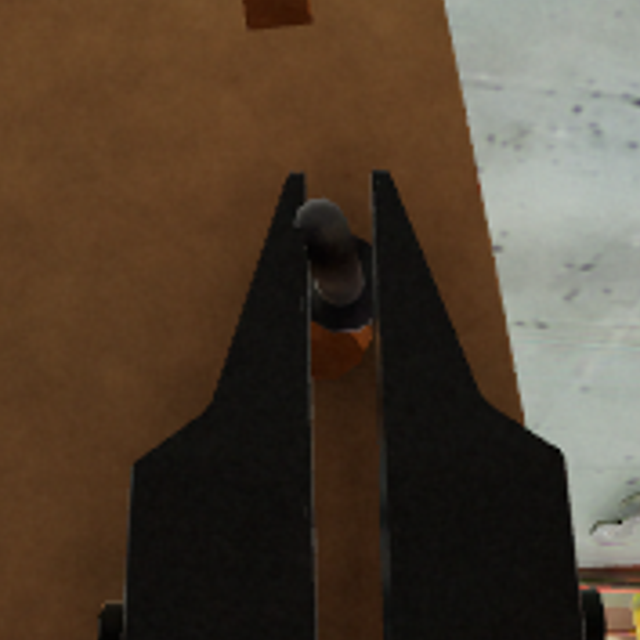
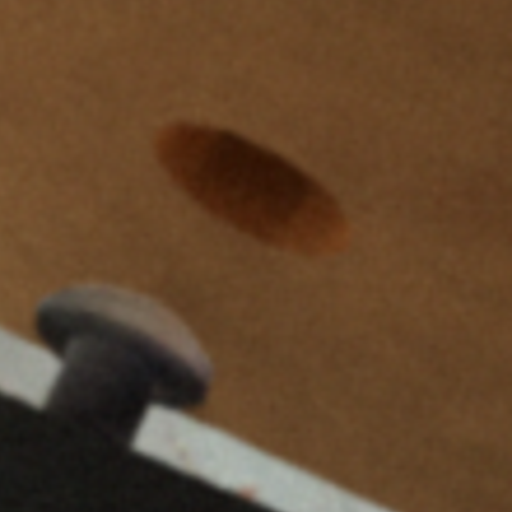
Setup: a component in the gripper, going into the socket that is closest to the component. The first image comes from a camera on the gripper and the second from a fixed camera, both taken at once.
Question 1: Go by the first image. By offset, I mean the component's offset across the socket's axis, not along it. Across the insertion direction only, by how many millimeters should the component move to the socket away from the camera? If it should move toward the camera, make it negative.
+2.0 mm

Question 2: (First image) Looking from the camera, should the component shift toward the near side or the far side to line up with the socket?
Far side

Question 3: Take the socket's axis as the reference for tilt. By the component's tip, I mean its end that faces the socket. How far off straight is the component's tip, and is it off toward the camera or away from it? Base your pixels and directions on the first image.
13°, away from the camera

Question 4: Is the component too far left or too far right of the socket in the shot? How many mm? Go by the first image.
Right, 2.8 mm

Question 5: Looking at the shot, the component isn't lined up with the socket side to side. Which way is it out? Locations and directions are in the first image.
Right
